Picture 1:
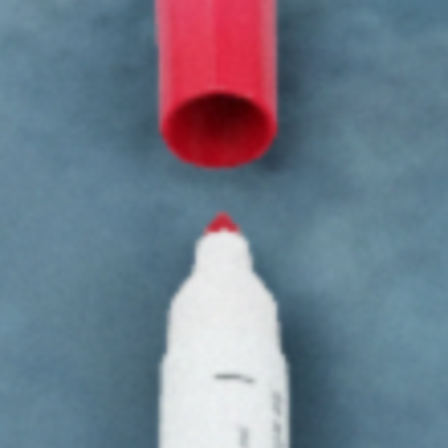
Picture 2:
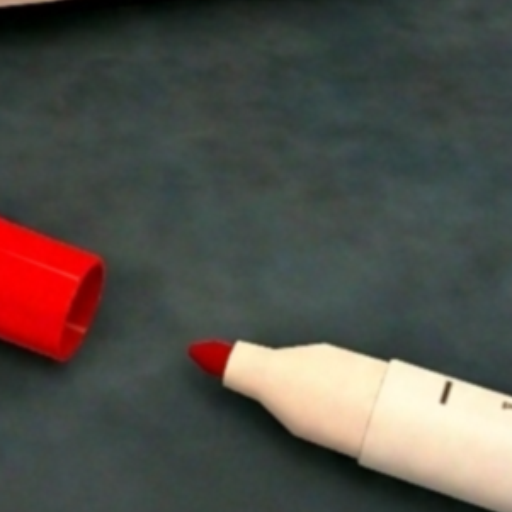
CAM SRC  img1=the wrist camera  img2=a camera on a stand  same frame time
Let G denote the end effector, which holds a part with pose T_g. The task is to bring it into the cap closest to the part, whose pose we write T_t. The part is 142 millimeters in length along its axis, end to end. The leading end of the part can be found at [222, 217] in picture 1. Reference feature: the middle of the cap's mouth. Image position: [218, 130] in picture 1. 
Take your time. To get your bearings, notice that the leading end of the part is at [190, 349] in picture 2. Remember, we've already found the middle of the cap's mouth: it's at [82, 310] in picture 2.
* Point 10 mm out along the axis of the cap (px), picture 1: [220, 183]
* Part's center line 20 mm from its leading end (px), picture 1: [223, 330]
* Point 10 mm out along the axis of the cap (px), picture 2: [148, 335]
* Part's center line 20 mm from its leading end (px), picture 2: [330, 396]
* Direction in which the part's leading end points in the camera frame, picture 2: [-0.93, -0.29, 0.23]
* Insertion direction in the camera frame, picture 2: [-0.93, -0.34, 0.17]
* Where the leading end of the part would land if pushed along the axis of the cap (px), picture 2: [82, 309]
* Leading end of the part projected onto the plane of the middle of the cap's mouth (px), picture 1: [219, 130]

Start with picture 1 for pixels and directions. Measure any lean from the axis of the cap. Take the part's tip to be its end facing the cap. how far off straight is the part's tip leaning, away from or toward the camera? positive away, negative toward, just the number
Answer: +4.3°

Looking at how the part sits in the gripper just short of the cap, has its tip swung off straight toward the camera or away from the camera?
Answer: Its tip has swung 4.3° away from the camera.

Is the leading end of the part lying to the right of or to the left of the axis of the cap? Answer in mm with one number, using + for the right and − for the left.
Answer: 0.1

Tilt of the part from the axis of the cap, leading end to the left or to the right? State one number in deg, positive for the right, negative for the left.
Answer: 0.6
